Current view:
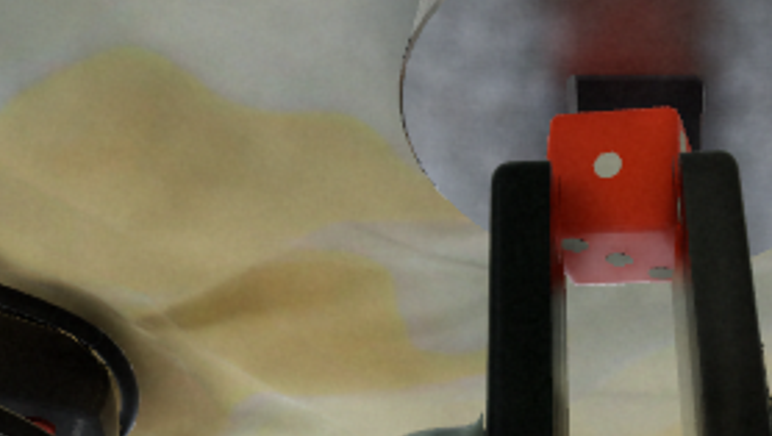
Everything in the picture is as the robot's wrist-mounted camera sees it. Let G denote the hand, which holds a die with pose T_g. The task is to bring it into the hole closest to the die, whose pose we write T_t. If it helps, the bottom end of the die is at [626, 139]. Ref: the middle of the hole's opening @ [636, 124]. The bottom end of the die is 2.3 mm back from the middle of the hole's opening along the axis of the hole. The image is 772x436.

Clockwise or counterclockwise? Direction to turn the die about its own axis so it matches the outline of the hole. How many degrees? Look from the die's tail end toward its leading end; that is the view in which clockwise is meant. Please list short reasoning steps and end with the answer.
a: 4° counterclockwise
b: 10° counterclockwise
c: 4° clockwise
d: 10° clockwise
Across its leading end, its midline runs from [565, 143] to [689, 135]
Matched to the hole, that would run from [563, 137] to [690, 141]
So it's rolled about 10° counterclockwise
Answer: d
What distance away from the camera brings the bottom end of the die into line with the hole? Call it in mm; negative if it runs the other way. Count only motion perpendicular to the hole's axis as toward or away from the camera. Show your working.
Leading end at [626, 139], hole at [636, 124]
Gap along the axis ≈ 2.3 mm
Pushed straight in, it lands at [627, 125]
Its miss has a component of 1.5 px farther from the camera
Scale that way ≈ 5.9 px/mm
Offset = 1.5 / 5.9 = 0.3 mm
Answer: -0.3
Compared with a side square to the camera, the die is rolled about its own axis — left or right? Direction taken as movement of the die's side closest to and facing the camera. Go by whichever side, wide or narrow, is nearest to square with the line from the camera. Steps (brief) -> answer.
Across its leading end, its midline runs from [565, 143] to [689, 135]
Square to the camera, that would run from [563, 135] to [690, 143]
So it's rolled about 14° left
Answer: left
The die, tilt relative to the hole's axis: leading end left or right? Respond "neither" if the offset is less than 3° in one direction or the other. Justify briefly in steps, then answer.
Leading end at [626, 139]
10 mm back along its center line: [621, 214]
If it were straight, that would be at [622, 202]
The difference has a component of 0.1 px left
At about 8.73 px/mm, that's 0.1 / 8.73 = 0.0 mm
Its tail end leans asin(0.0 / 10) = 0° that way
Answer: neither
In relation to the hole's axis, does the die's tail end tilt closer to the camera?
no
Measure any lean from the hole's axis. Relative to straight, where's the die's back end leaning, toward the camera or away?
It's leaning away from the camera.
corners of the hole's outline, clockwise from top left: [565, 73], [704, 75], [702, 173], [572, 170]
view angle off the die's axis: 60°
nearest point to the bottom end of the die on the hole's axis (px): [635, 138]
